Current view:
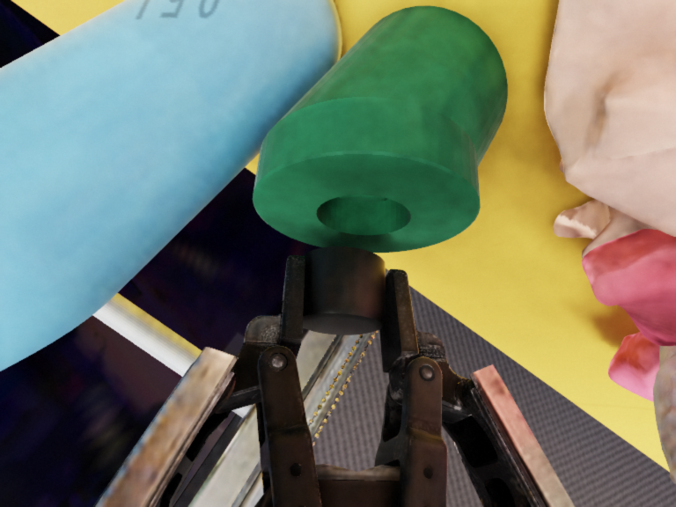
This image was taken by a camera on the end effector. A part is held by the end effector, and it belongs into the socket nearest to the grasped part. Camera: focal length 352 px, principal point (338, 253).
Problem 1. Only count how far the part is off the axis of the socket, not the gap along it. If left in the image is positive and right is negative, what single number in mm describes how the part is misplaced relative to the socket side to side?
+7.6 mm
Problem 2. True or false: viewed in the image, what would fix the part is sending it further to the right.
True
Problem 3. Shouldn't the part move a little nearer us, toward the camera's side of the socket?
Yes
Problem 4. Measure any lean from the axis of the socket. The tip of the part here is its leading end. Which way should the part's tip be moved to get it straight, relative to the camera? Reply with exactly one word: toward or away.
toward
